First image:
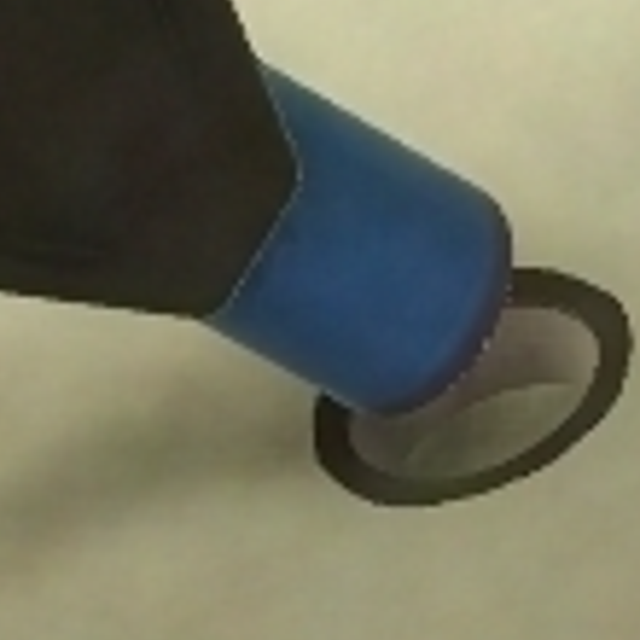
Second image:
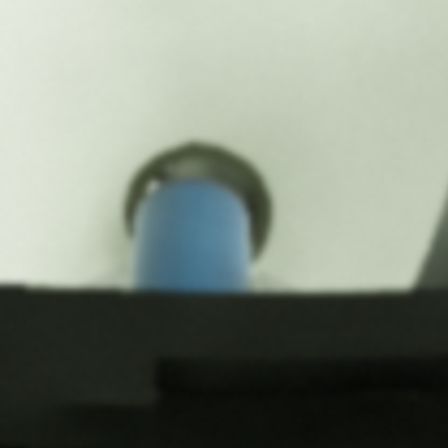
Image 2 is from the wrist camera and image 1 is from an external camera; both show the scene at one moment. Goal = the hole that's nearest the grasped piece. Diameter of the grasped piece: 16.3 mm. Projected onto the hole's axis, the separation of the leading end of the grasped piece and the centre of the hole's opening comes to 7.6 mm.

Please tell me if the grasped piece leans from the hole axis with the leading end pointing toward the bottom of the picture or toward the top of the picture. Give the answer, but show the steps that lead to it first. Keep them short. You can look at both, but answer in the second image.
Leading end at (191, 222)
10 mm back along its center line: (191, 261)
If it were straight, that would be at (183, 229)
The difference has a component of 33.2 px toward the bottom of the picture
At about 7.12 px/mm, that's 33.2 / 7.12 = 4.7 mm
Its back end leans asin(4.7 / 10) = 28° that way, so its leading end points toward the top of the picture
Answer: Up
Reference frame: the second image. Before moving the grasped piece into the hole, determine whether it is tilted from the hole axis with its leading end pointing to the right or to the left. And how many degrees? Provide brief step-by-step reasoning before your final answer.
Leading end at (191, 222)
10 mm back along its center line: (191, 261)
If it were straight, that would be at (183, 229)
The difference has a component of 6.4 px to the right
At about 7.35 px/mm, that's 6.4 / 7.35 = 0.9 mm
Its back end leans asin(0.9 / 10) = 5° that way, so its leading end points to the left
Answer: Left, 5 degrees
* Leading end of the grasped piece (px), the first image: (424, 302)
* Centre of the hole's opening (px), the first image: (472, 387)
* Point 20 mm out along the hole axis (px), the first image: (368, 158)
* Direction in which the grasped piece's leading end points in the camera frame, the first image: [0.67, 0.39, 0.63]
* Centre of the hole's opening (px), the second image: (199, 214)
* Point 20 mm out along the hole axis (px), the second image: (183, 227)
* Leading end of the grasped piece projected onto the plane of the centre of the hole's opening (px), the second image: (197, 218)
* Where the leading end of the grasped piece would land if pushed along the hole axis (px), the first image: (463, 388)
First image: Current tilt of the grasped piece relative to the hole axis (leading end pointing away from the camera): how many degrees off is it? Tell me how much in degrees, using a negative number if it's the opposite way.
7
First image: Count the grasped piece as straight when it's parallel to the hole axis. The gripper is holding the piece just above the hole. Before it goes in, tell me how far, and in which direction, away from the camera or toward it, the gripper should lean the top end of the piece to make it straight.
7 degrees, away from the camera
